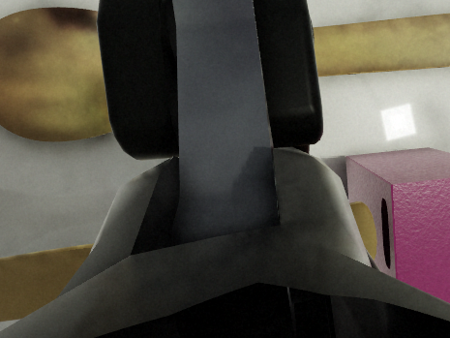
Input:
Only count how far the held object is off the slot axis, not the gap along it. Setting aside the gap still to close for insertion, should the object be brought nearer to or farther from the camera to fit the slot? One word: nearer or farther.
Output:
farther
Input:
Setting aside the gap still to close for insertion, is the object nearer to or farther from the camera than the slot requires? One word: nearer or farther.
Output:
nearer
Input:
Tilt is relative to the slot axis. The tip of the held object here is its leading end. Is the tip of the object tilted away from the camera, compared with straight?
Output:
No
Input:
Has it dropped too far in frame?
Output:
No
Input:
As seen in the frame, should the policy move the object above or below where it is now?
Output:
Below
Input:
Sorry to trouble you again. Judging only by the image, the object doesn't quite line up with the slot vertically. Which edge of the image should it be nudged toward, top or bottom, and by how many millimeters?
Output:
Bottom, 0.7 mm
